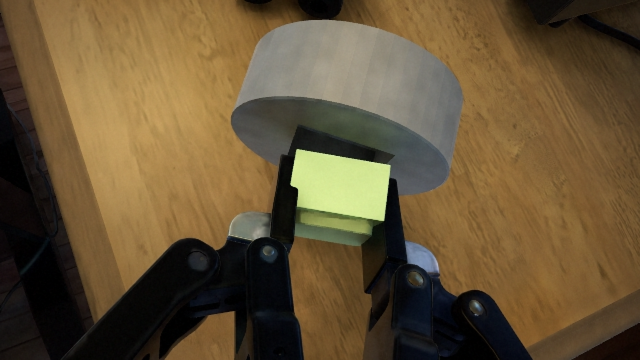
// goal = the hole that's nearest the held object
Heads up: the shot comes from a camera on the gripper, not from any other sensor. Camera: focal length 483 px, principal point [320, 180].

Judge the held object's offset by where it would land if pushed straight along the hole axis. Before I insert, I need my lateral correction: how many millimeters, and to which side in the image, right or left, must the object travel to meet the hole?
2 mm, left
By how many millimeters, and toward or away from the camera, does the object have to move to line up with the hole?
14 mm away from the camera.
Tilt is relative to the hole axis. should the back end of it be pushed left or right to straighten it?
left
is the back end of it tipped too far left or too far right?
right
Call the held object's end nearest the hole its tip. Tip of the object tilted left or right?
Left
